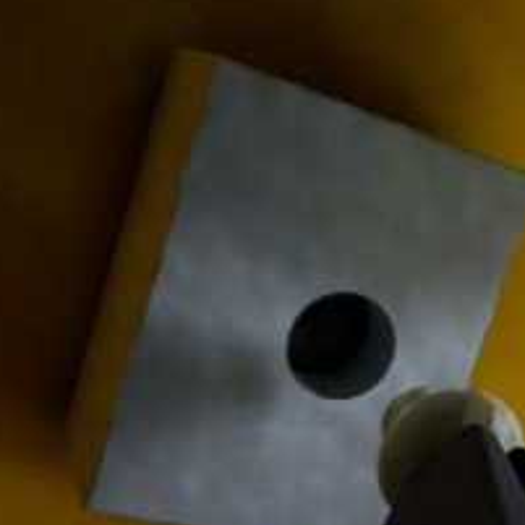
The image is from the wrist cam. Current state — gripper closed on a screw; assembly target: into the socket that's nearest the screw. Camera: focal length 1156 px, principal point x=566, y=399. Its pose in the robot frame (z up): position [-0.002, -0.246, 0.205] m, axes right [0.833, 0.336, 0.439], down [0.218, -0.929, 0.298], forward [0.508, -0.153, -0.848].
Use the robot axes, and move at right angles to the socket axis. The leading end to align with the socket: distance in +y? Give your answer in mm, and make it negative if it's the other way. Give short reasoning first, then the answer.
Move right ≈ -5.4 mm, along [0.93, 0.37, 0.00]
Move down in the image ≈ -6.7 mm, along [0.37, -0.93, 0.00]
y: -5.4 × 0.37 + -6.7 × -0.93 = 4.2 mm
Answer: 4.2
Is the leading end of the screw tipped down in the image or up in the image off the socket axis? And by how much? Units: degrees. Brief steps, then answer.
Leading end at x=418, y=421
10 mm back along its center line: x=441, y=447
If it were straight, that would be at x=443, y=444
The difference has a component of 2.6 px down in the image
At about 6.89 px/mm, that's 2.6 / 6.89 = 0.4 mm
Its tail end leans asin(0.4 / 10) = 2° that way, so its leading end points up in the image
Answer: up, 2°
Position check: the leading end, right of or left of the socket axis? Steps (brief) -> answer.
Leading end at x=418, y=421, socket at x=342, y=346
Gap along the axis ≈ 18.8 mm
Pushed straight in, it lands at x=378, y=383
Its miss has a component of 34.5 px right
Scale that way ≈ 6.36 px/mm
Offset = 34.5 / 6.36 = 5.4 mm
Answer: right
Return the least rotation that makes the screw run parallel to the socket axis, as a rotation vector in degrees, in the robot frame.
[-3, 1, 0]
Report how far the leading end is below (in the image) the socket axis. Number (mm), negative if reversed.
6.7
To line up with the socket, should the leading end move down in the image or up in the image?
up
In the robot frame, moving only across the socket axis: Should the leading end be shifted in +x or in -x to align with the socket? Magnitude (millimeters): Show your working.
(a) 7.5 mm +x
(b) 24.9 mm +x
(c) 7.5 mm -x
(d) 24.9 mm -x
Move right ≈ -5.4 mm, along [0.93, 0.37, 0.00]
Move down in the image ≈ -6.7 mm, along [0.37, -0.93, 0.00]
x: -5.4 × 0.93 + -6.7 × 0.37 = -7.5 mm
Answer: c
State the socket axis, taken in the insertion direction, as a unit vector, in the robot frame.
[0.00, 0.00, -1.00]
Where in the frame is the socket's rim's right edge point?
x=396, y=339
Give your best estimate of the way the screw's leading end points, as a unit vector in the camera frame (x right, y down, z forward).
[-0.41, -0.34, 0.85]
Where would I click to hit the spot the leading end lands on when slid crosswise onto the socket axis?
x=379, y=382
